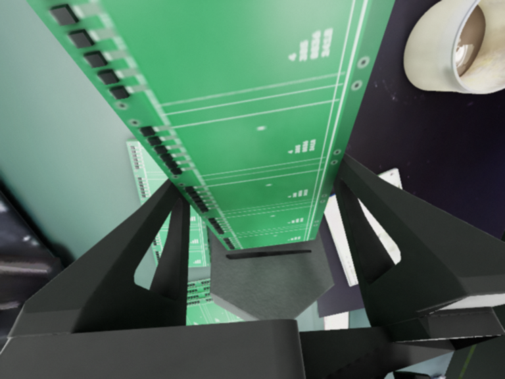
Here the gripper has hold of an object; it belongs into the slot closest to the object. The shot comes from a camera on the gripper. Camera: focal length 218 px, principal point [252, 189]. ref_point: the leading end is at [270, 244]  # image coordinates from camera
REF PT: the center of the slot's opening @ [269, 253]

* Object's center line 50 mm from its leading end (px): [266, 223]
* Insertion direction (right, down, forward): [-0.04, 0.61, 0.79]
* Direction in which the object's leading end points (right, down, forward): [0.13, 0.52, 0.84]
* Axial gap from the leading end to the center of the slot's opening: 15.3 mm
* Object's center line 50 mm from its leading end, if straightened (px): [277, 216]
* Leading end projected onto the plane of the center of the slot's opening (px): [269, 251]

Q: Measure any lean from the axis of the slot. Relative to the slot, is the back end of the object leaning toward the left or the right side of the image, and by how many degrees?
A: Toward the left side, 8 degrees

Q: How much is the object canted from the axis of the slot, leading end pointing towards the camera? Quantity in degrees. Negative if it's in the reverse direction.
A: -9

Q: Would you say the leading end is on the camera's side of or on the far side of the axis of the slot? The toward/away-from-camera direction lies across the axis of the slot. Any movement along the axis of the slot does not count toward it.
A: Far side

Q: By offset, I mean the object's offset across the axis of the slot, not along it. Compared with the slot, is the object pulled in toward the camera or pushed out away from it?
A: Pushed out
